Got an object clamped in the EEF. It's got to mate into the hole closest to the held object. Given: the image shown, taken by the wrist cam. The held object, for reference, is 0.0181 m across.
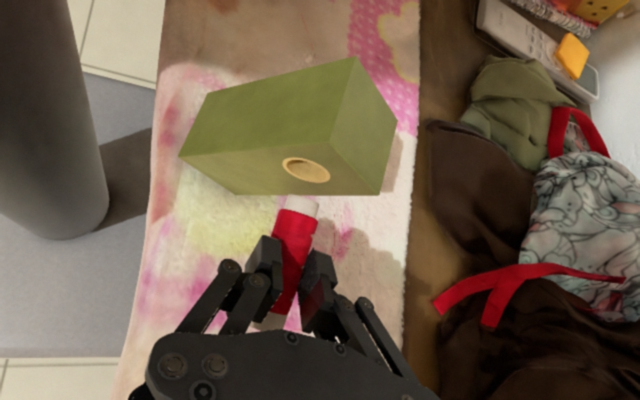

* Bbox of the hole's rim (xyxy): [286, 159, 326, 180]
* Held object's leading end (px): (304, 199)

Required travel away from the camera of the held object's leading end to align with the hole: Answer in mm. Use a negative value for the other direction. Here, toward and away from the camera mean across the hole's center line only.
-1

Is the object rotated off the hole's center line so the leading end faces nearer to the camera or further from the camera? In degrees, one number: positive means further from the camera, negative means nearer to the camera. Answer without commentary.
-11.3

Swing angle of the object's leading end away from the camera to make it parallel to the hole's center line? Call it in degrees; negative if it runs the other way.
+11.3
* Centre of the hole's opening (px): (306, 170)
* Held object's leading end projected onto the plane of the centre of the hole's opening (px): (312, 173)
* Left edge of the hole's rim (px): (286, 164)
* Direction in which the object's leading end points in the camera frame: [0.29, -0.94, 0.16]
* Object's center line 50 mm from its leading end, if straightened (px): (267, 311)
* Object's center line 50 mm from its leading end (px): (268, 310)
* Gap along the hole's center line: 13 mm
